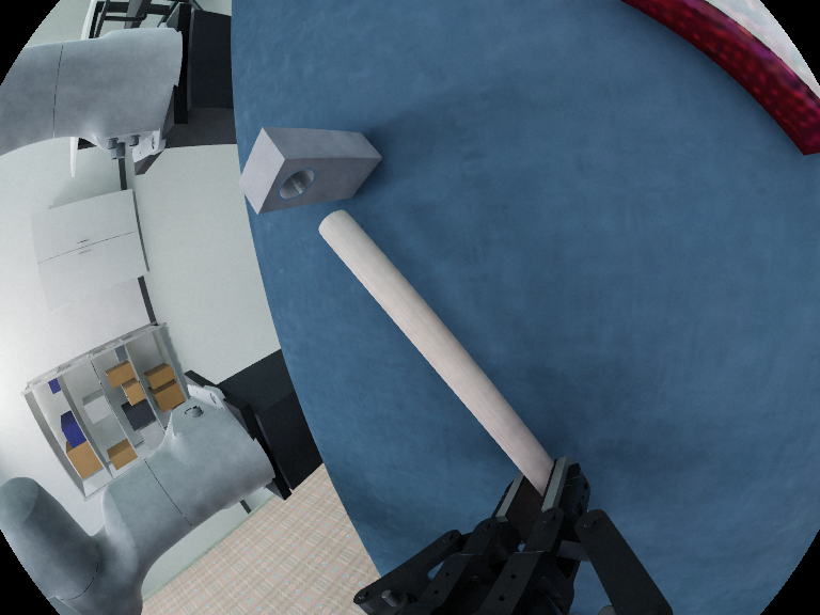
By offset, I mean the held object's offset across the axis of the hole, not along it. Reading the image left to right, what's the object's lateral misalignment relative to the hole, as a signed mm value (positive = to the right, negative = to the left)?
+2.8 mm
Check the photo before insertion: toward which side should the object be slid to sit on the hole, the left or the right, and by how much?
The left, 2.8 mm
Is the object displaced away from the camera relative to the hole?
Yes
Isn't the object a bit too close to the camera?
No
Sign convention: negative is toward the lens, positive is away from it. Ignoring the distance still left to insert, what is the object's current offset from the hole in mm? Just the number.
7.2
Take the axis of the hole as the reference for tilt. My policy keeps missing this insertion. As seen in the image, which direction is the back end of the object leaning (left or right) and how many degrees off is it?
Right, 3 degrees
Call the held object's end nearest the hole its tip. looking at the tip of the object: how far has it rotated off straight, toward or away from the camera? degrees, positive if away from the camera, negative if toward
-3°
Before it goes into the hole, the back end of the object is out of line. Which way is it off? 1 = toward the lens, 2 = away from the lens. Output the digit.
2
